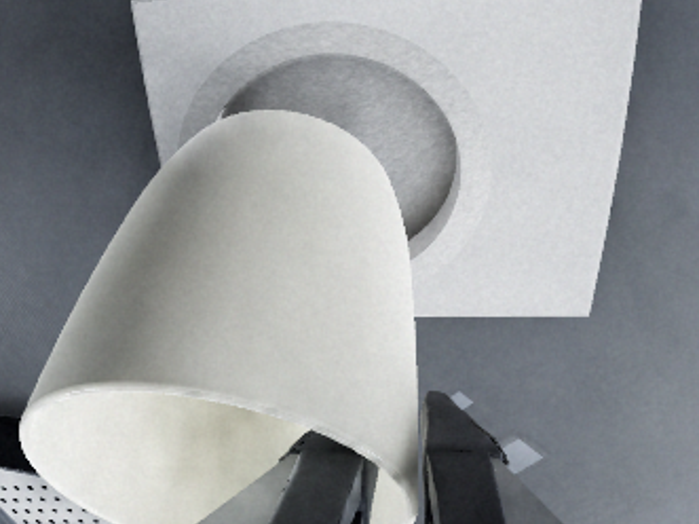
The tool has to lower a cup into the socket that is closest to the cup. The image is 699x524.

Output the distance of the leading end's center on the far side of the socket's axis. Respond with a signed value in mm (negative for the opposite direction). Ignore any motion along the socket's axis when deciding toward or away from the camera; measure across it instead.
+6.1
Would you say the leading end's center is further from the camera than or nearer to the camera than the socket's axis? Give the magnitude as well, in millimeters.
6.1 mm further
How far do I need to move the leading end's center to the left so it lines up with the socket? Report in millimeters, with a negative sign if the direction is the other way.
-11.9
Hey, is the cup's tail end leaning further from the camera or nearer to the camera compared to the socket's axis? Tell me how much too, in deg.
14° further
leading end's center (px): (283, 198)
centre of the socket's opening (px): (332, 177)
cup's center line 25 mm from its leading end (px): (266, 264)
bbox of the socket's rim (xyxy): [206, 53, 461, 282]
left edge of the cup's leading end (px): (177, 177)
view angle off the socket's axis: 26°
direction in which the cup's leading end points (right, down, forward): [0.08, -0.82, 0.57]
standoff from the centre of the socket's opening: 6.7 mm
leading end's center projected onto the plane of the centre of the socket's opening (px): (286, 187)
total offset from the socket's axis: 13.4 mm
